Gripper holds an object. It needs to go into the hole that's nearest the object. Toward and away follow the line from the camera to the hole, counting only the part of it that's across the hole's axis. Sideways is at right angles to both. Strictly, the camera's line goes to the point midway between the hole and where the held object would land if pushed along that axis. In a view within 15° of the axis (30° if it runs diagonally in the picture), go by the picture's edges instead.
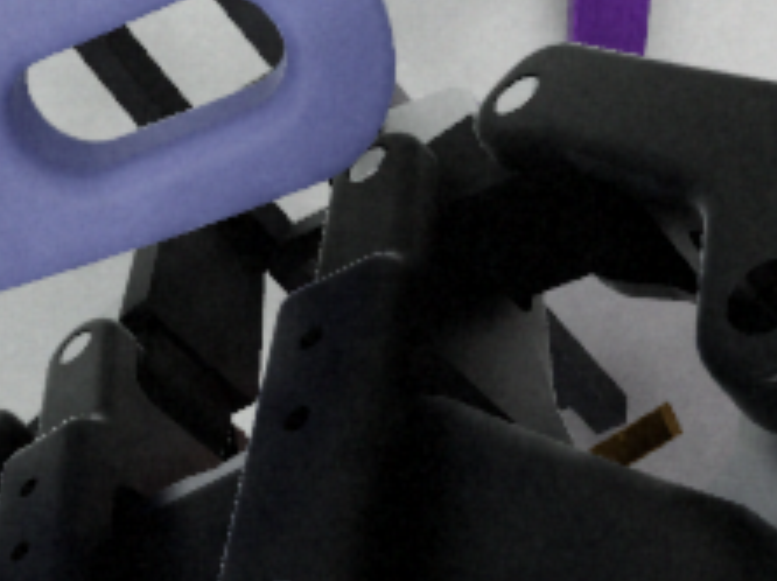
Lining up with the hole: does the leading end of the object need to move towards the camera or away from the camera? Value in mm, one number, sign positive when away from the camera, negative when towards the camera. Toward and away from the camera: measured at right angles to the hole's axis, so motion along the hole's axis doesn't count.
-6.9
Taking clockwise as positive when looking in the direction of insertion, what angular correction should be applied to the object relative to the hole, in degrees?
-16°
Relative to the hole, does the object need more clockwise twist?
No.
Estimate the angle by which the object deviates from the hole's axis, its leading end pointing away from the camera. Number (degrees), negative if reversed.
-5
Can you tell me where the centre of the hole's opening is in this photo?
(586, 471)
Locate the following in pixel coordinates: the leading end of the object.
(548, 439)
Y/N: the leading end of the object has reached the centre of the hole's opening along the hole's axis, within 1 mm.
No
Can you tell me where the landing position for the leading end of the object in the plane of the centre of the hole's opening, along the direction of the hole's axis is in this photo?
(565, 454)
